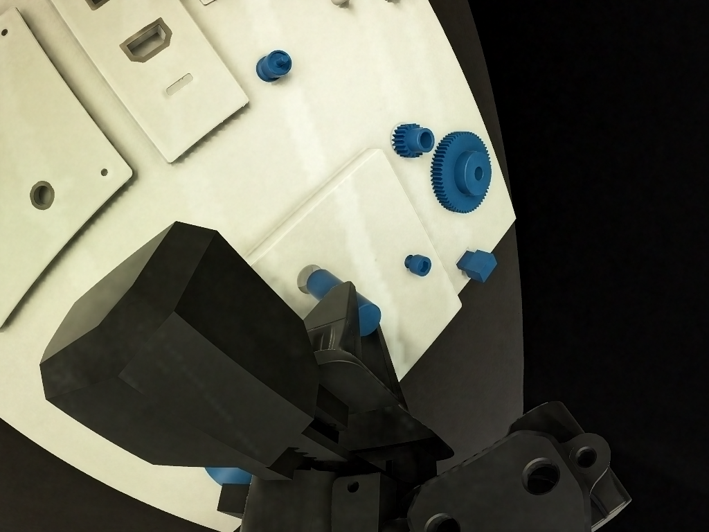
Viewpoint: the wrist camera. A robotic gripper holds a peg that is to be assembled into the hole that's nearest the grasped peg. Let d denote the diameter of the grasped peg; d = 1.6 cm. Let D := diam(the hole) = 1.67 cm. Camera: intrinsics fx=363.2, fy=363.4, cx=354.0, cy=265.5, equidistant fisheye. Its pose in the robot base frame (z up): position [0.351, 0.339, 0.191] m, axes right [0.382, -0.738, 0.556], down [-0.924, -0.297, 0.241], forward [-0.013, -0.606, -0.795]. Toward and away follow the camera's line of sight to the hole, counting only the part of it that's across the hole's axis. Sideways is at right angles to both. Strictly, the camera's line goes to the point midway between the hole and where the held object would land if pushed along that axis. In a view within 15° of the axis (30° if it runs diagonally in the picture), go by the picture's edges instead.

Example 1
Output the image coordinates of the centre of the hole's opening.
(311, 279)
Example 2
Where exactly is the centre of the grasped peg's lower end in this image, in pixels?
(319, 282)
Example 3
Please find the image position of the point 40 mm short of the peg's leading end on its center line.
(356, 312)
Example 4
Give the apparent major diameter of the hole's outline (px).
30 px
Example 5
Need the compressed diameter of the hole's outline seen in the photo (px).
25 px
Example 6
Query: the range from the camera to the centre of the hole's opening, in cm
20.1 cm
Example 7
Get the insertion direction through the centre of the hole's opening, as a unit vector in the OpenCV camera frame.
[-0.56, -0.24, 0.80]
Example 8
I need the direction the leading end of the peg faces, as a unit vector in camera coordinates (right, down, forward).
[-0.50, -0.30, 0.81]
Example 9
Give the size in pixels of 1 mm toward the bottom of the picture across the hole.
1.8
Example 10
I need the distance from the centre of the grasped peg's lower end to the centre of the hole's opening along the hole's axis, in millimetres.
4 mm
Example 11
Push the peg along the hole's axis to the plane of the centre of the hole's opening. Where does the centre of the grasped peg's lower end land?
(315, 280)
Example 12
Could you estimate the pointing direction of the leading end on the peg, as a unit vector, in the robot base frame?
[0.08, -0.03, -1.00]
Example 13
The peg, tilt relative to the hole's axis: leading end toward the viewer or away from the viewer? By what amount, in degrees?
Away, 1°
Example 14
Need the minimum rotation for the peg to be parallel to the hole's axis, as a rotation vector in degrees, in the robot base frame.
[2, 5, 0]
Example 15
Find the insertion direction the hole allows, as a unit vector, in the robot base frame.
[0.00, 0.00, -1.00]
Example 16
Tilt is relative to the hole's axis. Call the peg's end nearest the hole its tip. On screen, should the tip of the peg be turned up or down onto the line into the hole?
down
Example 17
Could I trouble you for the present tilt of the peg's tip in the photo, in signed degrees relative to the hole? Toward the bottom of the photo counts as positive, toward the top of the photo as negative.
-5°
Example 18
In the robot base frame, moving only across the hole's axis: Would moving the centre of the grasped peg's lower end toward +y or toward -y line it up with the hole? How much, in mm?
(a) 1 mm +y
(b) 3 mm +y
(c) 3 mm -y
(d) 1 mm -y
b
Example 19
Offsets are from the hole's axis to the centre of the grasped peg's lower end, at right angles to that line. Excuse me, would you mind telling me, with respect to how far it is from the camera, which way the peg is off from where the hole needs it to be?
Too far from the camera
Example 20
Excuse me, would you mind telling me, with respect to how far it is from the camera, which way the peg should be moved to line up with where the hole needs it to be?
Nearer the camera
